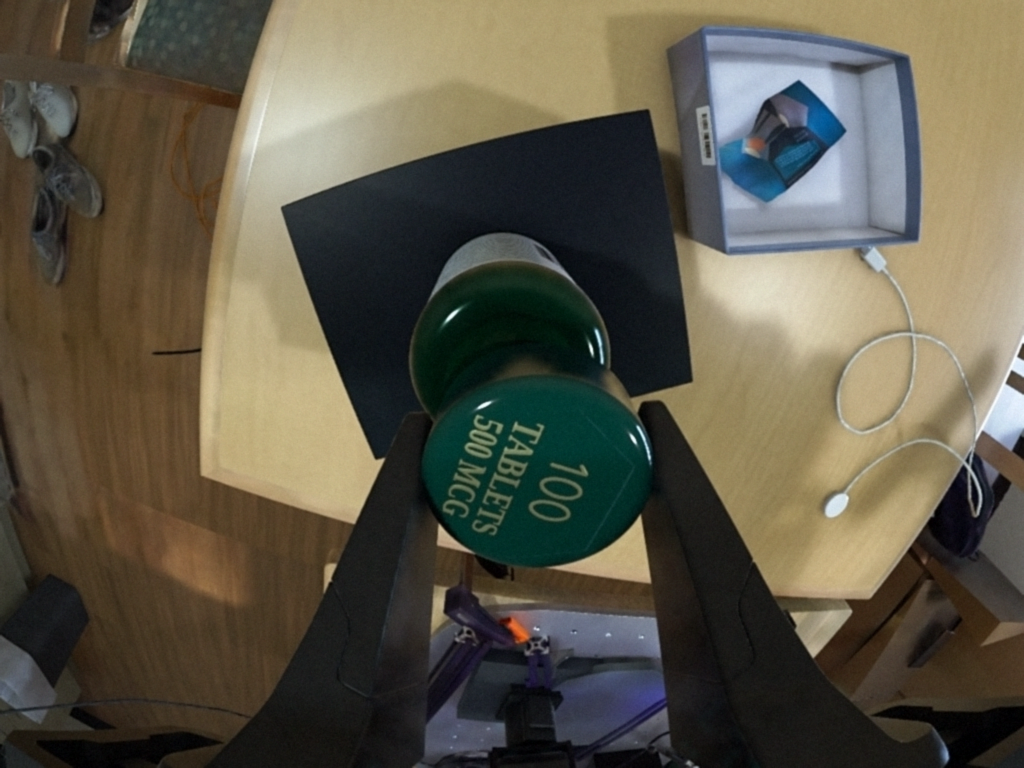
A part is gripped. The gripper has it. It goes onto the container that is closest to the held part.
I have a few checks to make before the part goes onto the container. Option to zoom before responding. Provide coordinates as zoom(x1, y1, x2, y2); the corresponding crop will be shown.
zoom(350, 260, 710, 620)
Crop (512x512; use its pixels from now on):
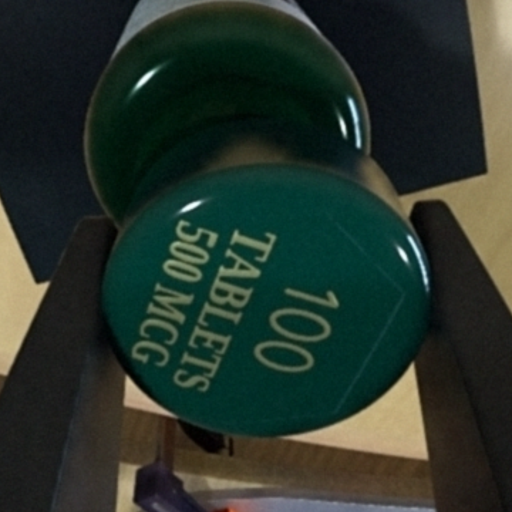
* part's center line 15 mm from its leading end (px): (267, 313)
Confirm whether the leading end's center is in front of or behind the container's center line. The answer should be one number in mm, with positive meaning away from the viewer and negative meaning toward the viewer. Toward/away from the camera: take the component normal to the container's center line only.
+3.6
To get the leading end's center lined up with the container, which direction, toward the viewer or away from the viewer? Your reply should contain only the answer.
toward
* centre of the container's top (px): (236, 217)
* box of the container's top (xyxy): [127, 113, 345, 307]
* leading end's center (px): (264, 250)
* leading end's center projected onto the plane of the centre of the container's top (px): (262, 236)
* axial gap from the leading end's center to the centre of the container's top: 4.2 mm
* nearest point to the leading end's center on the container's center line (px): (238, 231)
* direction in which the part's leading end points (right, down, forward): [0.02, -0.41, 0.91]
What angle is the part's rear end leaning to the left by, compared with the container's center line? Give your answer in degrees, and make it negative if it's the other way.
+4
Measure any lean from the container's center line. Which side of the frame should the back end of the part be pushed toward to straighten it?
Right
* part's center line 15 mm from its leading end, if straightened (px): (275, 312)
